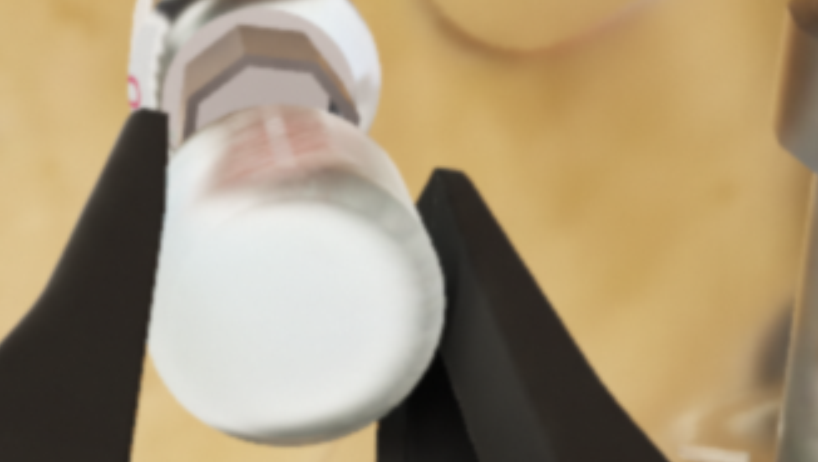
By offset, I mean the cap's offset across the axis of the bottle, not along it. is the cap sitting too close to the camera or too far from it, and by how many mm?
too far from the camera, 1 mm

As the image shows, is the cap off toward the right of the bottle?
No
